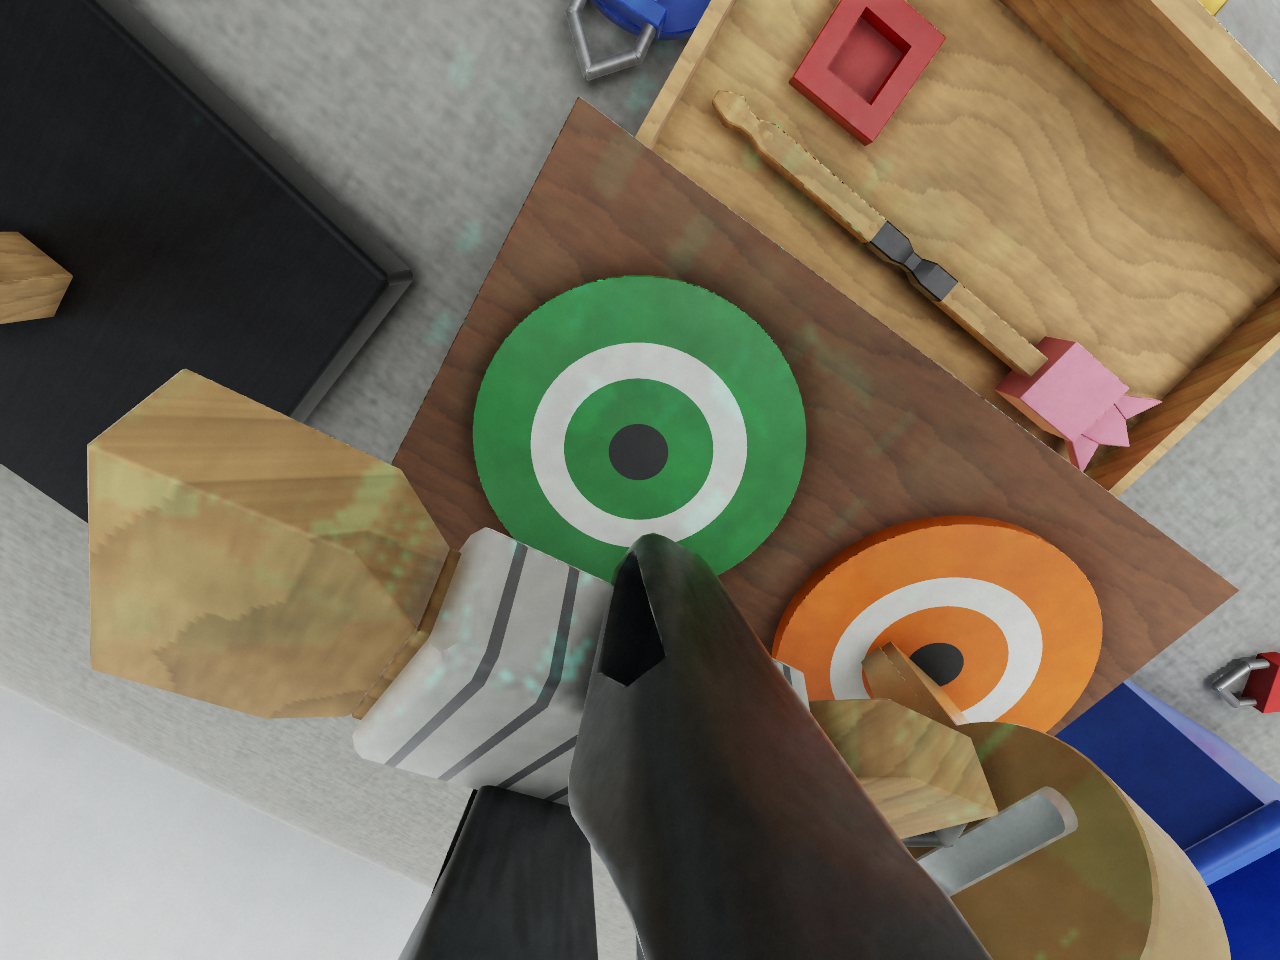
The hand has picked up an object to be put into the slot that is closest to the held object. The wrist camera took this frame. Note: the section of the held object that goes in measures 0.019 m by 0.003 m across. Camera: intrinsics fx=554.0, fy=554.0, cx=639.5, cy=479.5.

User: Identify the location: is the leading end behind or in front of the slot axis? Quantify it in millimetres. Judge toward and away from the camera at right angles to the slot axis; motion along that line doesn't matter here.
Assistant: Behind, 3 mm
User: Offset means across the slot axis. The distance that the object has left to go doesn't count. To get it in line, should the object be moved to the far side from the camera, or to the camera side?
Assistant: To the camera side, 3 mm.
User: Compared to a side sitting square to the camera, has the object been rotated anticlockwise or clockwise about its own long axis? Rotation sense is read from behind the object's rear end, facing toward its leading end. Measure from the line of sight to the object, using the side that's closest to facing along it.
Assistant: Anticlockwise
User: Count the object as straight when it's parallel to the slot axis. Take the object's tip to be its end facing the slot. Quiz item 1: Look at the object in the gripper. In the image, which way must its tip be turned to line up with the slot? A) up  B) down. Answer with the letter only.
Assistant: B
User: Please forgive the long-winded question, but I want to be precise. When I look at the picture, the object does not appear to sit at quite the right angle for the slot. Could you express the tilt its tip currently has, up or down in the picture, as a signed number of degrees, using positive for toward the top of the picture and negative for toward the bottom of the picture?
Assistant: +12°
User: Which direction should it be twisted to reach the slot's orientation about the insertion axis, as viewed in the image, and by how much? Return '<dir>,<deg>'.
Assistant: counterclockwise,17
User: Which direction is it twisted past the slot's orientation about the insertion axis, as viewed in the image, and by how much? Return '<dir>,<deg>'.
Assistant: clockwise,17
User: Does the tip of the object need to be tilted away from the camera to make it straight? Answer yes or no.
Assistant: no
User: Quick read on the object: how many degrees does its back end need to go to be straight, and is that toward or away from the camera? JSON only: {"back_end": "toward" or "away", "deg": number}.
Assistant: {"back_end": "away", "deg": 5}
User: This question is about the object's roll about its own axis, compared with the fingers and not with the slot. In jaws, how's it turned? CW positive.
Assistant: +18°
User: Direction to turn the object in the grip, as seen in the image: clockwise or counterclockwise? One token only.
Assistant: counterclockwise
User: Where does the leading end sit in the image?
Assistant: (950, 835)
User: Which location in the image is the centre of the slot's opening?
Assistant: (984, 848)
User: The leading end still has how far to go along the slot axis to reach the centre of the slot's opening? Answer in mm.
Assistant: 2 mm
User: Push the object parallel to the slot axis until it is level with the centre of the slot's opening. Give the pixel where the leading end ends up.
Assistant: (961, 844)
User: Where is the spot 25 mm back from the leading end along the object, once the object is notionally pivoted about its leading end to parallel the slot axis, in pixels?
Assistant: (830, 738)
